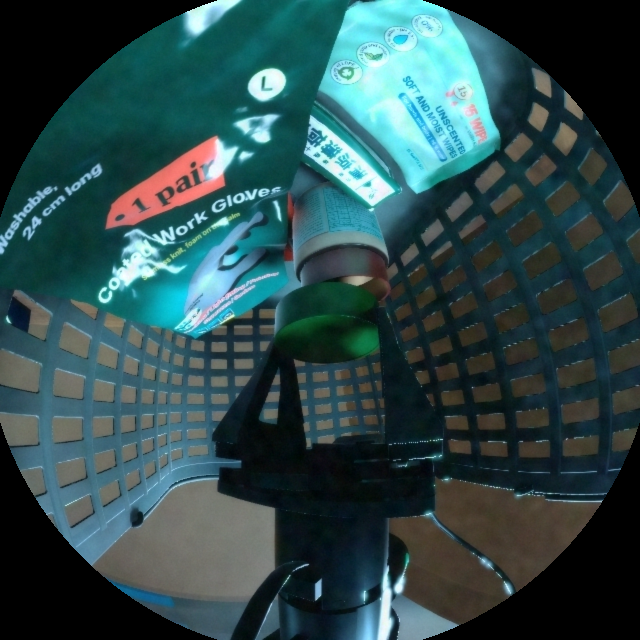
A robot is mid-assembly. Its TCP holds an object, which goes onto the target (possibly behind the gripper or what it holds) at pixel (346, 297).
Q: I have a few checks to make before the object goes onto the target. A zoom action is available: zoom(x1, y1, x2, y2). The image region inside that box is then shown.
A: zoom(190, 230, 410, 450)
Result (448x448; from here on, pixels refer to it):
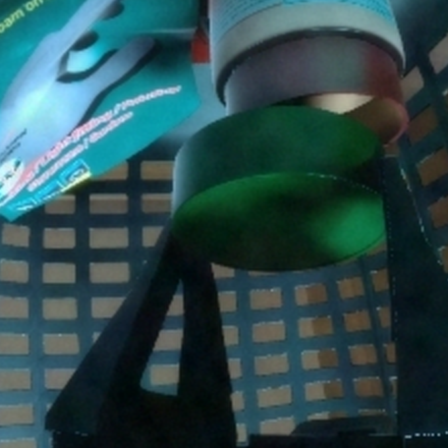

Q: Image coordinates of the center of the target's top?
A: (319, 136)

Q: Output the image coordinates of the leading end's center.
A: (281, 174)

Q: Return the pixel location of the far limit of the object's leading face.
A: (290, 221)

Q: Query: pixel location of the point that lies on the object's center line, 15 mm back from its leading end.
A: (283, 217)

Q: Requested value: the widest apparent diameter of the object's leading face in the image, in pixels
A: 213

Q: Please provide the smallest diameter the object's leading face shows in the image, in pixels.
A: 115

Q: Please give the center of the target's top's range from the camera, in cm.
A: 15.4 cm

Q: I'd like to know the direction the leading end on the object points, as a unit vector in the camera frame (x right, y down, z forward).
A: [-0.03, -0.86, 0.52]

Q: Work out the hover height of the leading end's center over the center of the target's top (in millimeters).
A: 11.6

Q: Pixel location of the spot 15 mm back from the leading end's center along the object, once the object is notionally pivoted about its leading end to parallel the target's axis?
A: (286, 220)

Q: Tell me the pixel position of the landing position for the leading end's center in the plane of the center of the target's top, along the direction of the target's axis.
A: (277, 141)

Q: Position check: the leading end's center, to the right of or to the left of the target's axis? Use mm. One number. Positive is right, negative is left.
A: -13.9

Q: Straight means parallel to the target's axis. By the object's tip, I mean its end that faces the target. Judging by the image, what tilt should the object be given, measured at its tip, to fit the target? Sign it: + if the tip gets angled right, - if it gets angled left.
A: -2.4°

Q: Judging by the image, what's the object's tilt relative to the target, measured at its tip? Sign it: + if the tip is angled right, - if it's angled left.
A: 2.4°

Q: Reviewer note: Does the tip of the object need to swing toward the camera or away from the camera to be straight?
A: The tip needs to swing 13.0° toward the camera.

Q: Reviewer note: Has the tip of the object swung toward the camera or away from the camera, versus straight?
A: The tip has swung 13.0° away from the camera.
